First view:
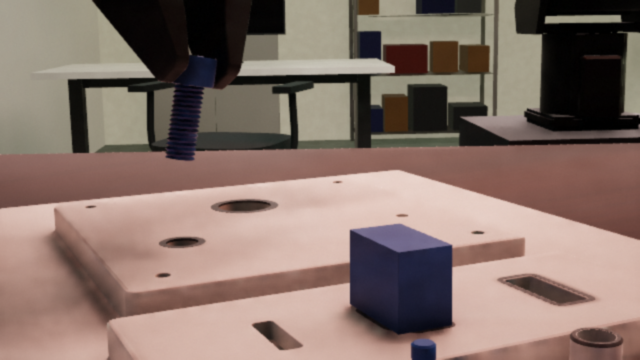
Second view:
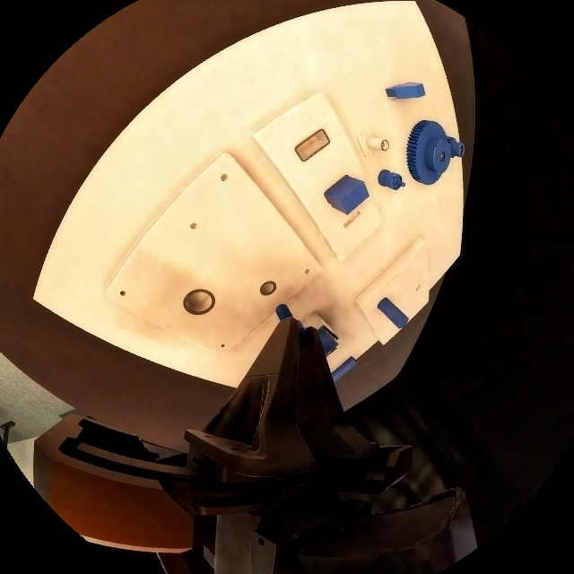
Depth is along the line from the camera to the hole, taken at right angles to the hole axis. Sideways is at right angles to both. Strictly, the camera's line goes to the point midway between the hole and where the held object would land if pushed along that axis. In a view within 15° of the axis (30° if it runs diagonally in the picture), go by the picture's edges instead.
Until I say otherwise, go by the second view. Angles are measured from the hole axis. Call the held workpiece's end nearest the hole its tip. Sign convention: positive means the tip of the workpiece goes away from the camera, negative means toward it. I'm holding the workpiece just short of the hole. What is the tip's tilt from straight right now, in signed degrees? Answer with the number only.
9.8
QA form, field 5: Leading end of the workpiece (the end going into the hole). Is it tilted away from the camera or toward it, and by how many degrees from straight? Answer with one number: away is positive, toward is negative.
9.8°
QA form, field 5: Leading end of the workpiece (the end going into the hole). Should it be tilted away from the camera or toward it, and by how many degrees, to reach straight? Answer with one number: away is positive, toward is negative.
-9.8°
